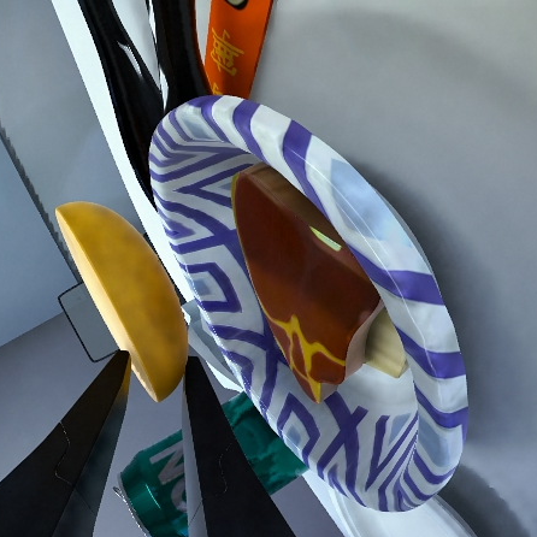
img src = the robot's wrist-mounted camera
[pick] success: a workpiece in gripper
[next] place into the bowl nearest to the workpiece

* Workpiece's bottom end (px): (161, 278)
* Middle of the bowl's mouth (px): (264, 332)
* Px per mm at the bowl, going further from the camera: 1.0
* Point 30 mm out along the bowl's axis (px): (186, 379)
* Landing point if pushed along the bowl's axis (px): (210, 251)

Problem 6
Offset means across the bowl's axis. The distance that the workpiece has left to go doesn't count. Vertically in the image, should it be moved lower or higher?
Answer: Lower

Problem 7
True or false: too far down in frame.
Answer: False

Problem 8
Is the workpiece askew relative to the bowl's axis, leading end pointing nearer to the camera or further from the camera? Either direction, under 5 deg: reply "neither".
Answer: neither

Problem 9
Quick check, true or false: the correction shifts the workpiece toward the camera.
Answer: True

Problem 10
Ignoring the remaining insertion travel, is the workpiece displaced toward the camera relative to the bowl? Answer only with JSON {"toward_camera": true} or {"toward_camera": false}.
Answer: {"toward_camera": false}

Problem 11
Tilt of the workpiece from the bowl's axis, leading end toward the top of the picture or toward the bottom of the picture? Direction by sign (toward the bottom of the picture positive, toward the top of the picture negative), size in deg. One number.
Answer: 0
